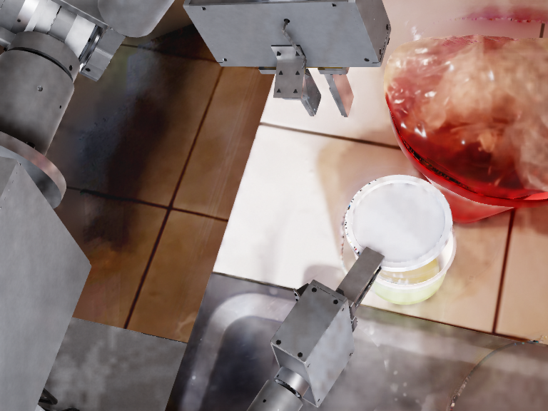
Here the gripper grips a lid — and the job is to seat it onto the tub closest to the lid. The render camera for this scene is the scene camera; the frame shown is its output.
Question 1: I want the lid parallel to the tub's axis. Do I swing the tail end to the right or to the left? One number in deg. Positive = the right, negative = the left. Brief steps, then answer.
Lower end at (398, 223)
10 mm back along its center line: (398, 219)
If it were straight, that would be at (398, 219)
The difference has a component of 0.0 px to the left
At about 0.86 px/mm, that's 0.0 / 0.86 = 0.0 mm
Its tail end leans asin(0.0 / 10) = 0° that way
=> 0

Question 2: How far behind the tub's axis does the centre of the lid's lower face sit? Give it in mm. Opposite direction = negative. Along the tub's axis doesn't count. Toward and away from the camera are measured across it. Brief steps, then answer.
Lower end at (398, 223), tub at (403, 241)
Gap along the axis ≈ 17.2 mm
Pushed straight on, it lands at (398, 230)
Its miss has a component of 11.5 px away from the viewer
Scale that way ≈ 0.75 px/mm
Offset = 11.5 / 0.75 = 15.3 mm
=> 15.3
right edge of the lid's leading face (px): (453, 222)
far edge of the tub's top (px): (403, 196)
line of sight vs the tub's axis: 27°
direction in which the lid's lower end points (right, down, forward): [0.13, 0.49, 0.86]
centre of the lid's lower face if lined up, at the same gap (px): (403, 234)
